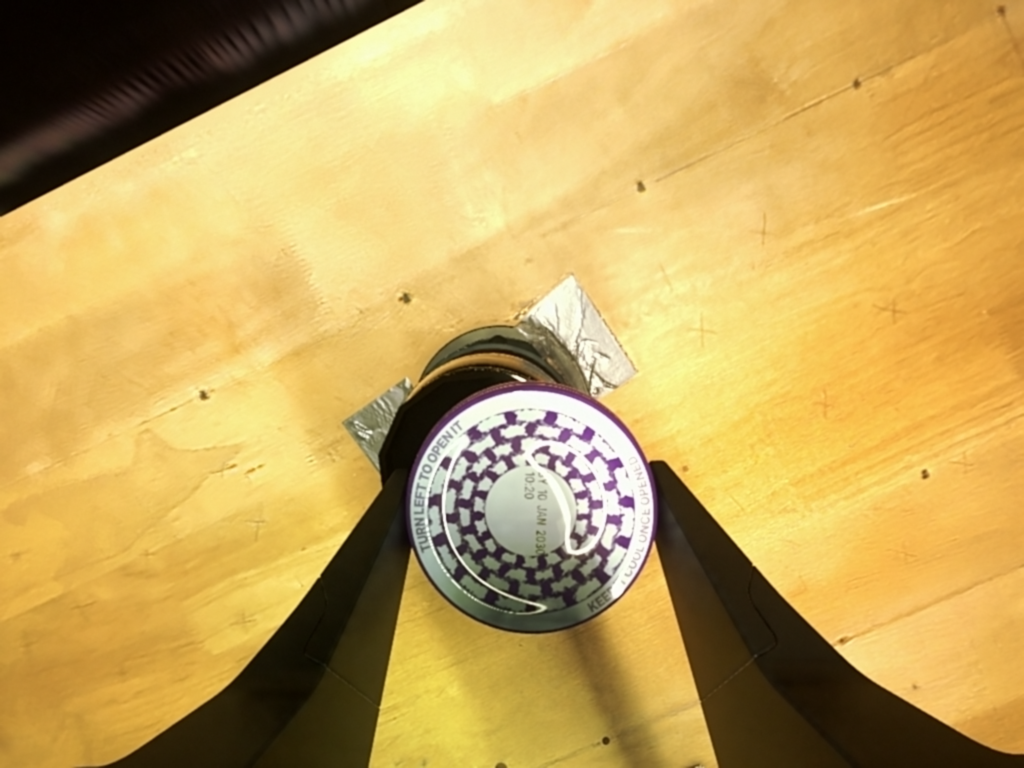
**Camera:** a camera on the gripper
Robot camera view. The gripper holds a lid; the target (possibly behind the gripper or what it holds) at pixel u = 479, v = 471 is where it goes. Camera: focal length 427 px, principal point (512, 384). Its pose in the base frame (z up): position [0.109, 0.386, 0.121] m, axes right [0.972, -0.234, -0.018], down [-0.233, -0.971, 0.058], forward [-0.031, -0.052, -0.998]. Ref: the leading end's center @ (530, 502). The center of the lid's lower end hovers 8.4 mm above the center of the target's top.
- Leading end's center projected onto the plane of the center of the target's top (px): (529, 493)
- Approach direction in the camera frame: [0.02, -0.06, 1.00]
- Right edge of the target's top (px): (581, 484)
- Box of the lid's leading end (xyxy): [408, 380, 653, 622]

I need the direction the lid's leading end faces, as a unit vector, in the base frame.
[0.00, -0.02, -1.00]
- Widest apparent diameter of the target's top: 204 px
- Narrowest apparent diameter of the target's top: 197 px
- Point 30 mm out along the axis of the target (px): (466, 506)

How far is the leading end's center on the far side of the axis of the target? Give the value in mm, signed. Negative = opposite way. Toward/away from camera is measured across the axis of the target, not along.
+5
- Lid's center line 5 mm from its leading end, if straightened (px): (530, 509)

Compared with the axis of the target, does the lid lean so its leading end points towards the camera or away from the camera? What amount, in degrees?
Away, 1°
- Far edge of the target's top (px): (467, 570)
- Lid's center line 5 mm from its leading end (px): (530, 508)

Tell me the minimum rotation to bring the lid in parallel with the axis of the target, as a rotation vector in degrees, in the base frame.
[1, 0, 0]

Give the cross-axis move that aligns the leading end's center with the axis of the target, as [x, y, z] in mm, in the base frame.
[-13.0, 9.7, 0.0]
